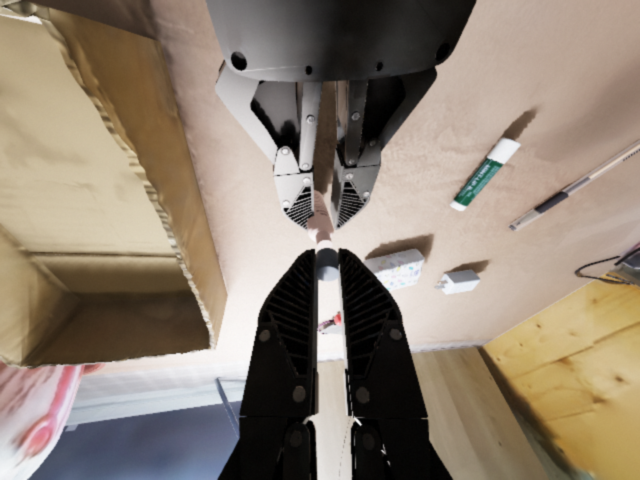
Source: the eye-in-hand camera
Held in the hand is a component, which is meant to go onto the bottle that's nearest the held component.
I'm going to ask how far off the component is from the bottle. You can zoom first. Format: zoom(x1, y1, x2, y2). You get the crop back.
zoom(300, 200, 400, 300)
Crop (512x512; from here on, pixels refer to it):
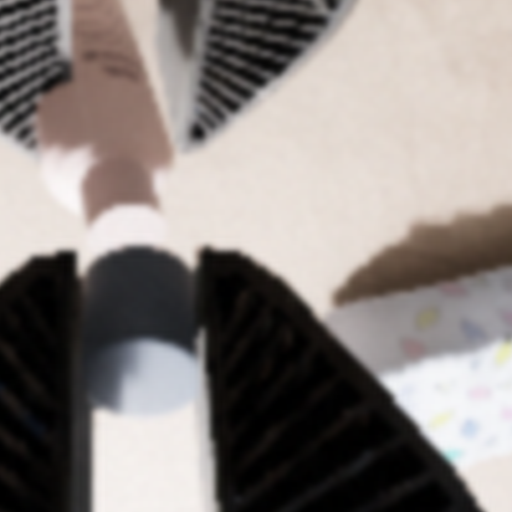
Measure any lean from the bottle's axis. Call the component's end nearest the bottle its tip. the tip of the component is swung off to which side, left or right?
right
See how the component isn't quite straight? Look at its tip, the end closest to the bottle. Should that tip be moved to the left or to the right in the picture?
Left
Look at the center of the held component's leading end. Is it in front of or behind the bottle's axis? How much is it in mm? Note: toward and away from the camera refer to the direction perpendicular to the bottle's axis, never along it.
In front, 8.1 mm
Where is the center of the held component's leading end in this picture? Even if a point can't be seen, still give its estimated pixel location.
(138, 286)
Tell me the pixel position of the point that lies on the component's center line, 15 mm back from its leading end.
(140, 380)
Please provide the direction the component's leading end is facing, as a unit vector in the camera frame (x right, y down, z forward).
[0.01, -0.64, 0.77]
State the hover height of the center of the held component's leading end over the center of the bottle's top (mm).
18.2 mm
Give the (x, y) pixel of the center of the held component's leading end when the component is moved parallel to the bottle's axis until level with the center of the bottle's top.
(114, 194)
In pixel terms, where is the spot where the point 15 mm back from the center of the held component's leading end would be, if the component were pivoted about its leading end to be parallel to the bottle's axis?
(163, 379)
